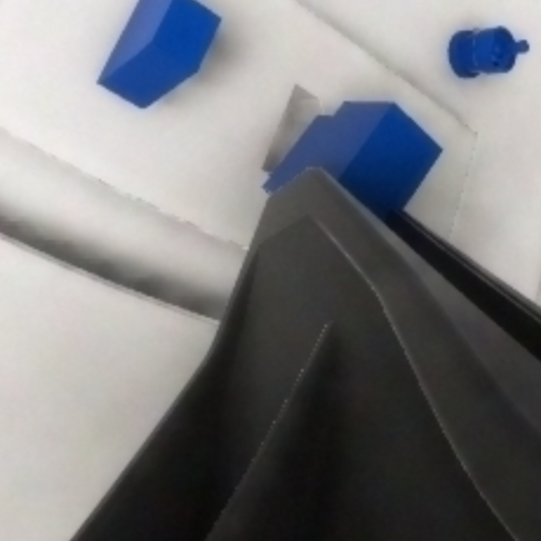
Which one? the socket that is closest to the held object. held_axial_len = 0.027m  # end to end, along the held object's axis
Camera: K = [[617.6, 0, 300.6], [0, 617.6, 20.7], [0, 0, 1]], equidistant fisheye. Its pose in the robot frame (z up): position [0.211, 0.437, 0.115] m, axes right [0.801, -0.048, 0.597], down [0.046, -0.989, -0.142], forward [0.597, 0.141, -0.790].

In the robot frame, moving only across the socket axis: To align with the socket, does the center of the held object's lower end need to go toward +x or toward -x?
+x
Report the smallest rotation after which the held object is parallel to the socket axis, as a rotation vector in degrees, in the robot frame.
[-2, 14, 0]
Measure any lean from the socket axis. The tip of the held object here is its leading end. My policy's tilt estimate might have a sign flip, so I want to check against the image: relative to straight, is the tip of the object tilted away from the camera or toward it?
The tip is tilted away from the camera.
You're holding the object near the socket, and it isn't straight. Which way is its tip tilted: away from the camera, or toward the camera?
away
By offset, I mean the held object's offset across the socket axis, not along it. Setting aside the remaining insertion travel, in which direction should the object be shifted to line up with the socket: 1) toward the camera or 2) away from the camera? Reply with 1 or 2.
2
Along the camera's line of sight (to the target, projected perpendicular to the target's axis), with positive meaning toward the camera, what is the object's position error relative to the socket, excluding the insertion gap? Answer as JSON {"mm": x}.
{"mm": 4.7}
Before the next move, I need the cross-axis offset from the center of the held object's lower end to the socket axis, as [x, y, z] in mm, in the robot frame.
[5.3, 4.8, 0.0]
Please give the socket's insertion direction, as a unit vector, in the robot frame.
[0.00, 0.00, -1.00]
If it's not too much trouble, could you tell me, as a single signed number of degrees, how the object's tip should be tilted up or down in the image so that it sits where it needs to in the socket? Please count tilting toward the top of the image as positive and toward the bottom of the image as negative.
-4°
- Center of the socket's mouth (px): (298, 136)
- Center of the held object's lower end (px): (306, 164)
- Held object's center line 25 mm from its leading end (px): (374, 181)
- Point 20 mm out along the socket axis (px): (366, 136)
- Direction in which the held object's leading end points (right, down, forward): [-0.39, 0.11, 0.91]
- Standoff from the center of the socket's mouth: 9.3 mm
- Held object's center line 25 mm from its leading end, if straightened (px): (405, 170)
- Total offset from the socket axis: 7.1 mm
